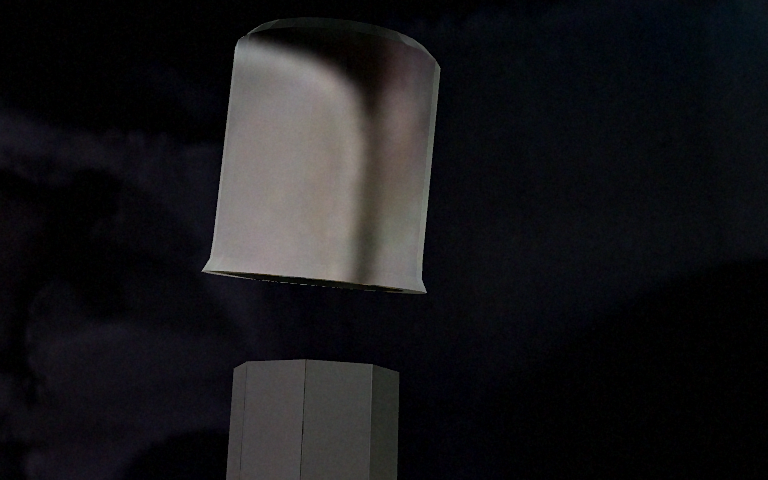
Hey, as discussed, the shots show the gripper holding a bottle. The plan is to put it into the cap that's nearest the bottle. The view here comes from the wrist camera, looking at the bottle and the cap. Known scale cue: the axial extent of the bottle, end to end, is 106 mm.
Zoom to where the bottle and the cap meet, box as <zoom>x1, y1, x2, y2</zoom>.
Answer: <zoom>140, 120, 500, 480</zoom>
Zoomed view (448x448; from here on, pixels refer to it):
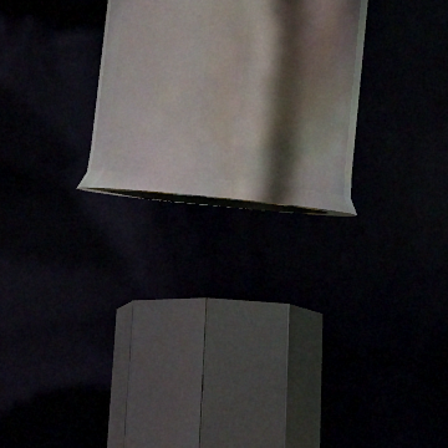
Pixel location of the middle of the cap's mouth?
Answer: (218, 202)
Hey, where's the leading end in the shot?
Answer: (219, 310)
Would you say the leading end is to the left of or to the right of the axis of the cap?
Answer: right
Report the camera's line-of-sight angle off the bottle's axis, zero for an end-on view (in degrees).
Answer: 83°
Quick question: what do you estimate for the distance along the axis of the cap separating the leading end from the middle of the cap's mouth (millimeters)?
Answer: 9.0 mm
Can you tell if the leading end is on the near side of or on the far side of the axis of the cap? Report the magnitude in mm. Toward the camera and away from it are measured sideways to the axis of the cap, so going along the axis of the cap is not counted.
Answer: Hard to tell from this view: somewhere between 6.0 mm to the near side and 7.0 mm to the far side. A closer look or another angle would help.
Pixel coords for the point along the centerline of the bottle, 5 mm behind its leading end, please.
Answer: (217, 370)
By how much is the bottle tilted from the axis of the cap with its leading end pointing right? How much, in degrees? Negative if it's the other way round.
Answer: -4
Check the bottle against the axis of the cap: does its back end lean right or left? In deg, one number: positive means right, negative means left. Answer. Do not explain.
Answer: 4
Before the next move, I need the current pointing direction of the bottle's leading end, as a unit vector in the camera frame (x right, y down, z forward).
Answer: [0.02, -0.96, 0.27]
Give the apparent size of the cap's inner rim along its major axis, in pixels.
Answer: 222 px
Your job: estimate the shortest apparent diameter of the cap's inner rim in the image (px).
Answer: 8 px
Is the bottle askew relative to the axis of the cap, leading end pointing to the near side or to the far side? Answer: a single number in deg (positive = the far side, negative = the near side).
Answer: 11
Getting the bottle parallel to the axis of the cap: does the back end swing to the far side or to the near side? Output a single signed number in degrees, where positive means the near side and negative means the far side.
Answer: -11
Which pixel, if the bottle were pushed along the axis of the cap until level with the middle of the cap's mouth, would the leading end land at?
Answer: (230, 203)
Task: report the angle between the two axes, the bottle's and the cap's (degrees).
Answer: 11°
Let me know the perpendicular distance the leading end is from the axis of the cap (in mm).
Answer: 1.2 mm
